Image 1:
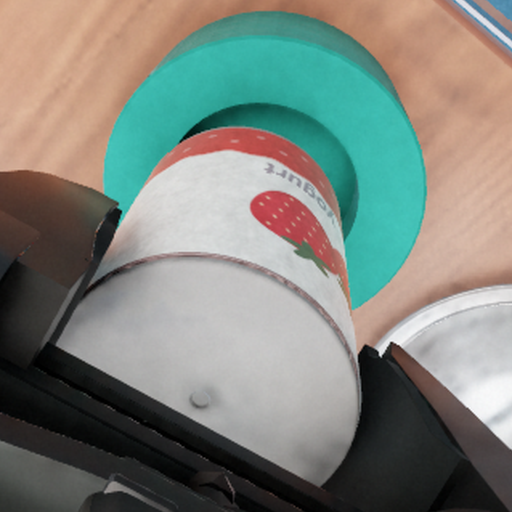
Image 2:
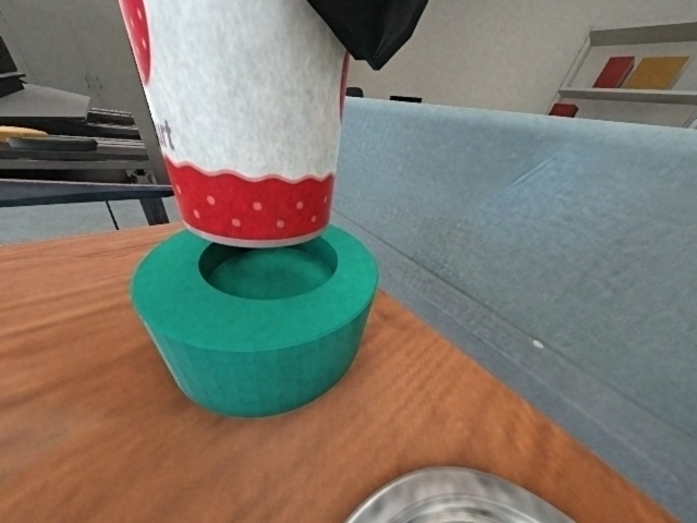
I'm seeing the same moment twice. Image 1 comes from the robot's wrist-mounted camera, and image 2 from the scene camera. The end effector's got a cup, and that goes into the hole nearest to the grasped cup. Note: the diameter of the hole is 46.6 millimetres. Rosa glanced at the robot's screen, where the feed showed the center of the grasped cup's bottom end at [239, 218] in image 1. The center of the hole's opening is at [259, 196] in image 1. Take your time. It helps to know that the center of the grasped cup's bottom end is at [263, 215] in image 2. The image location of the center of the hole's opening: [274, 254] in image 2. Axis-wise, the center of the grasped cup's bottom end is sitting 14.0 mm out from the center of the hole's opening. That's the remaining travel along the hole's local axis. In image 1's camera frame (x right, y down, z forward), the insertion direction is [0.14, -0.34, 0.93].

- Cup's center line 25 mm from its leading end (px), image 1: [227, 275]
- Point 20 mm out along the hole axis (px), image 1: [253, 234]
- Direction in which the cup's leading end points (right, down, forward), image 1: [0.14, -0.33, 0.93]
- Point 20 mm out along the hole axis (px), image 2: [272, 201]
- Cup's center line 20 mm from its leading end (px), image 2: [259, 149]
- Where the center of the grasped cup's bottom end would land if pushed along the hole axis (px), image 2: [266, 251]
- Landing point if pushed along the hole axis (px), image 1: [244, 193]

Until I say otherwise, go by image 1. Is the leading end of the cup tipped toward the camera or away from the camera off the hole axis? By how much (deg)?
Away, 1°
